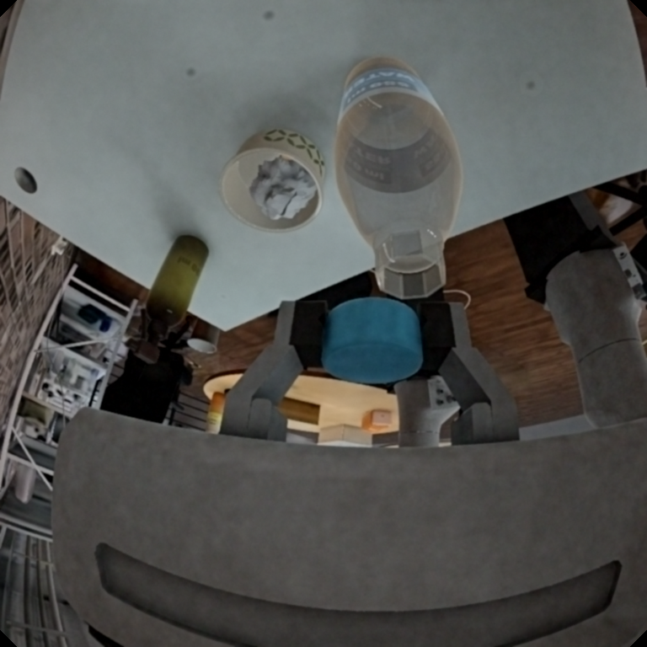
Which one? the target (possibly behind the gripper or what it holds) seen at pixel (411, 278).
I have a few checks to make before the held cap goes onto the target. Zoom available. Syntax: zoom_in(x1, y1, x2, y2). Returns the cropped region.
zoom_in(240, 190, 450, 400)
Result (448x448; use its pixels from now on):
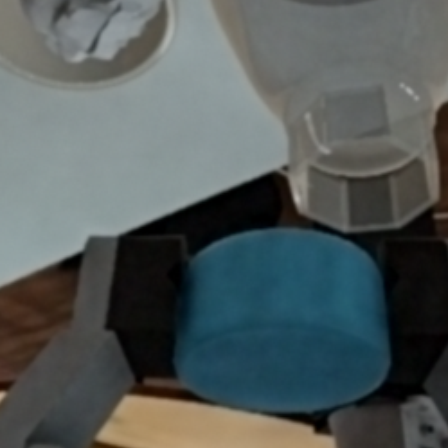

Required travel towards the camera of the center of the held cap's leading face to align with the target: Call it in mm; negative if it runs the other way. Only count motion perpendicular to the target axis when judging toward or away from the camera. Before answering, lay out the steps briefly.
Leading end at (281, 286), target at (365, 188)
Gap along the axis ≈ 16.4 mm
Pushed straight on, it lands at (283, 200)
Its miss has a component of 10.6 px further from the camera
Scale that way ≈ 3.77 px/mm
Offset = 10.6 / 3.77 = 2.8 mm
So: 2.8

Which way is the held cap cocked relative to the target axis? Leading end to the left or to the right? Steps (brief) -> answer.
Leading end at (281, 286)
10 mm back along its center line: (282, 345)
If it were straight, that would be at (280, 346)
The difference has a component of 2.3 px to the right
At about 6.85 px/mm, that's 2.3 / 6.85 = 0.3 mm
Its tail end leans asin(0.3 / 10) = 2° that way, so its leading end points to the left
So: Left

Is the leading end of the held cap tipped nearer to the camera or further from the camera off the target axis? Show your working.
Leading end at (281, 286)
10 mm back along its center line: (282, 345)
If it were straight, that would be at (280, 346)
The difference has a component of 1.0 px nearer to the camera
At about 2.94 px/mm, that's 1.0 / 2.94 = 0.3 mm
Its tail end leans asin(0.3 / 10) = 2° that way, so its leading end points further from the camera
So: Further
